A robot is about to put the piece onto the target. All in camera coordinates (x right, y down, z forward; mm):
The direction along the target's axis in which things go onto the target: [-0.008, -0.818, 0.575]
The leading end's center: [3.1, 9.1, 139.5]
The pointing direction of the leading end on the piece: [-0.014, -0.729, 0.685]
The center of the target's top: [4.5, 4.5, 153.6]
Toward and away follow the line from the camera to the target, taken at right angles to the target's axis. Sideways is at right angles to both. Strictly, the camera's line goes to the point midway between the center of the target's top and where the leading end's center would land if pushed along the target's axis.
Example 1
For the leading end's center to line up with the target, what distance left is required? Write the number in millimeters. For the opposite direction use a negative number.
-1
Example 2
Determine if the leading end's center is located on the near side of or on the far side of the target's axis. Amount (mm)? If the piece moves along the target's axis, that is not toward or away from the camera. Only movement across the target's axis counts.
near side, 9 mm
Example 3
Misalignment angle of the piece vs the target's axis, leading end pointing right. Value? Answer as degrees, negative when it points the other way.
-0.6
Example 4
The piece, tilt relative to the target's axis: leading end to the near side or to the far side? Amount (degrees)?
far side, 8.1 deg
